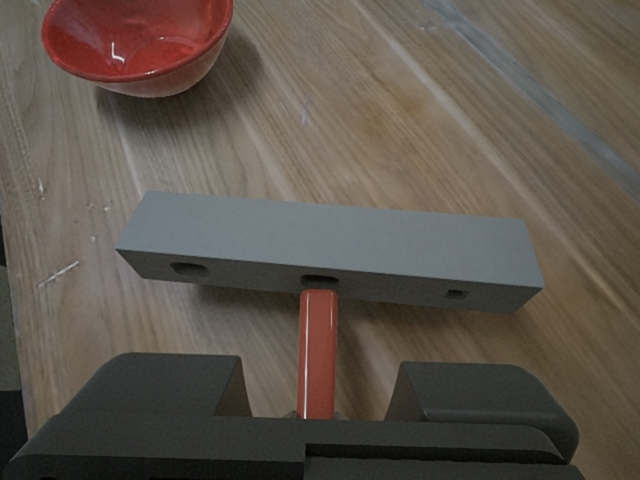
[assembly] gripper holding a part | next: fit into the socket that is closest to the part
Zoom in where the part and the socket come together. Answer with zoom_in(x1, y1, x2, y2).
zoom_in(200, 240, 410, 450)
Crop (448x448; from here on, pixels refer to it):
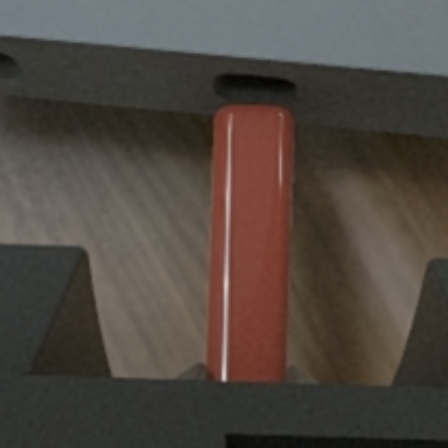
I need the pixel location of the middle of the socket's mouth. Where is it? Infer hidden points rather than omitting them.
(255, 89)
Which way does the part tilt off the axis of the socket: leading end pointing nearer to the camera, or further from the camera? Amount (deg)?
nearer, 0.2°
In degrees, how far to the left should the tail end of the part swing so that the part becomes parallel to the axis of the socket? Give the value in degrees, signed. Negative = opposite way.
4.8
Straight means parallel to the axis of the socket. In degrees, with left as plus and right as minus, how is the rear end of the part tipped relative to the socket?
-4.8°
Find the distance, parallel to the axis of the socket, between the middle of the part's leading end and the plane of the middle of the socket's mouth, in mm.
4 mm
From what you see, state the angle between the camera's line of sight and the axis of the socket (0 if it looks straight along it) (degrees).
61.9°
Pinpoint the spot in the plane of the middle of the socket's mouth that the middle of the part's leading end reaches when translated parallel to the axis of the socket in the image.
(256, 97)
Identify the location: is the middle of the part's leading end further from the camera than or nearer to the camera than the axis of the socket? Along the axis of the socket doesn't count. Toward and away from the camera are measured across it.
further
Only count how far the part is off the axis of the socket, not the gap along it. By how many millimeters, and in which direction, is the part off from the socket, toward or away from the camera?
4 mm away from the camera
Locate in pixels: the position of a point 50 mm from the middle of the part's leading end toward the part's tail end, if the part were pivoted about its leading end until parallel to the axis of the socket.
(228, 321)
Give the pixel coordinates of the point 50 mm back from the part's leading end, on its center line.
(247, 322)
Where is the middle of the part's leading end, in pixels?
(254, 110)
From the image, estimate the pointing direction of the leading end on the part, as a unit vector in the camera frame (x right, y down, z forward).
[0.03, -0.82, 0.58]
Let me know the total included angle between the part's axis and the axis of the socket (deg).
4.8°
